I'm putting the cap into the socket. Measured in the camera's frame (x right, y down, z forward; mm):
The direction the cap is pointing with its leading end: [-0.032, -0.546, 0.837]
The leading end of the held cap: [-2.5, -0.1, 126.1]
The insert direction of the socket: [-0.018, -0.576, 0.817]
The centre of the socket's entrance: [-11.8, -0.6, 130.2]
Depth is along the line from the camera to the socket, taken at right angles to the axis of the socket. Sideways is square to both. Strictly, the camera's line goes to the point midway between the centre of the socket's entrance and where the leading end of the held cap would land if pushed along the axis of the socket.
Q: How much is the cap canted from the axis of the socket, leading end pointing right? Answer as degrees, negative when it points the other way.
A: -1

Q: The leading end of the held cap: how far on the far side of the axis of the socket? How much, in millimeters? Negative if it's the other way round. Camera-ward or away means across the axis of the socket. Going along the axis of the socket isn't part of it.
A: -2.6

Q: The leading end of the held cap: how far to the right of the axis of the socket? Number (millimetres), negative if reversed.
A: 9.1

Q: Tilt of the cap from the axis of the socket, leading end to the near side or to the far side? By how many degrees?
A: 2° to the far side
